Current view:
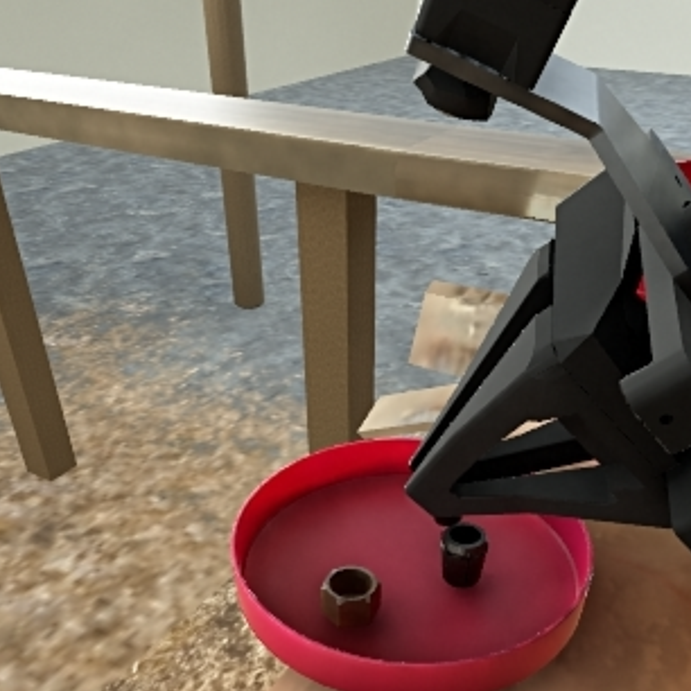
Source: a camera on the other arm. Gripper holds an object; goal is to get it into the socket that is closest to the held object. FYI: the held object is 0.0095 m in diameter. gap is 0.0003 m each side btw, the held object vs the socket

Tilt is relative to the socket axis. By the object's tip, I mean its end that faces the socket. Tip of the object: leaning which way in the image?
Right

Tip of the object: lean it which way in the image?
Left

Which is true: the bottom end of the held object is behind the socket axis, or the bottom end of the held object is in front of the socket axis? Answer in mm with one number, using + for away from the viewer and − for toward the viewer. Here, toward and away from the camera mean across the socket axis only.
+5.8

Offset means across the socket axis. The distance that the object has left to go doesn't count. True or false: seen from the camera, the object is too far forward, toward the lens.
False

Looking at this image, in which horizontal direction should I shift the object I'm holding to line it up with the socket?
To the right.

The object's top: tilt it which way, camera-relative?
Away from the camera.

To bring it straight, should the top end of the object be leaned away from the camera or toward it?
Lean it 11 degrees away from the camera.

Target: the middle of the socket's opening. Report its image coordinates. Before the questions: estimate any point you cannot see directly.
x=465, y=534

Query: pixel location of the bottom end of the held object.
x=448, y=516

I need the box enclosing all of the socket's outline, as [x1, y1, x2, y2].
[449, 525, 480, 544]

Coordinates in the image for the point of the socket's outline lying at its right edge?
x=481, y=536

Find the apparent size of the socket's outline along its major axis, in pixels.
31 px

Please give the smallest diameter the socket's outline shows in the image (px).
19 px

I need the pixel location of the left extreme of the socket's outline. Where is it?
x=449, y=533

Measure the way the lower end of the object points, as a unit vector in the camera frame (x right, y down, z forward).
[0.24, 0.65, 0.72]

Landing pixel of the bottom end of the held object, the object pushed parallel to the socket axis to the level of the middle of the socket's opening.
x=448, y=522

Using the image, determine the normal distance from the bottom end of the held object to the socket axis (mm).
8.4 mm
